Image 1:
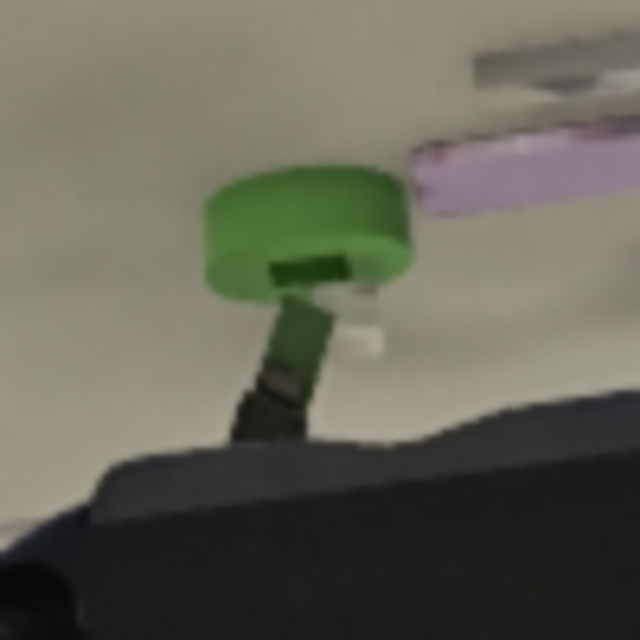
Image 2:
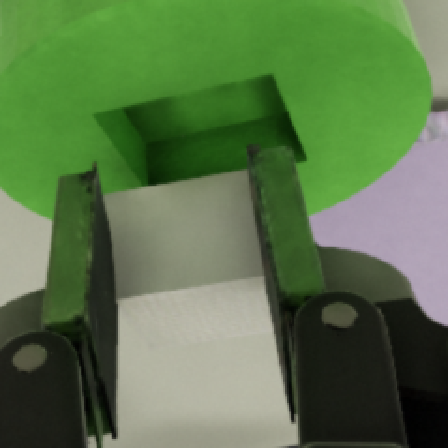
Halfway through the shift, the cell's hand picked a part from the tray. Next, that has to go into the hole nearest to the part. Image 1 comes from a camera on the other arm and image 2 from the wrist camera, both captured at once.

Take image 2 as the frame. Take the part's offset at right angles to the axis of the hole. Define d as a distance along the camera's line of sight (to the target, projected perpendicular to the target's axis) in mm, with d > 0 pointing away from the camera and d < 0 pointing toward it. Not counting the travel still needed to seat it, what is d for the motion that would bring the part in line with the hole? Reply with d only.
-13.9
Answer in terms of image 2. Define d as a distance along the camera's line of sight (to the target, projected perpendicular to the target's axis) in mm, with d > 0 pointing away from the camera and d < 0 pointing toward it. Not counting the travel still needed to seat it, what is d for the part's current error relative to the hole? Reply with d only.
13.9
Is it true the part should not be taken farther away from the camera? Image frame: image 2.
Yes
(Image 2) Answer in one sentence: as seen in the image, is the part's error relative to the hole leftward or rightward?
Its error is leftward.
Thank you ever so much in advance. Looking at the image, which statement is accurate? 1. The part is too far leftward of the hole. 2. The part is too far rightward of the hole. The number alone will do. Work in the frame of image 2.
1
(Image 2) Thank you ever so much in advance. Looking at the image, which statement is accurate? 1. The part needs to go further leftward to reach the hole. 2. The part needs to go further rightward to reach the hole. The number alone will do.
2
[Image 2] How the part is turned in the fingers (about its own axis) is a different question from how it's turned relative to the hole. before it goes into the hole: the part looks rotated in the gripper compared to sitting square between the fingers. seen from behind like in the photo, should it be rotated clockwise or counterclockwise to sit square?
clockwise
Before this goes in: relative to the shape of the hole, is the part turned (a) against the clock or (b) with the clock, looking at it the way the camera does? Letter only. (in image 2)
b
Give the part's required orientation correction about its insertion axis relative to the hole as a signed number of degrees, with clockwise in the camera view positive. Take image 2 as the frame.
-3°
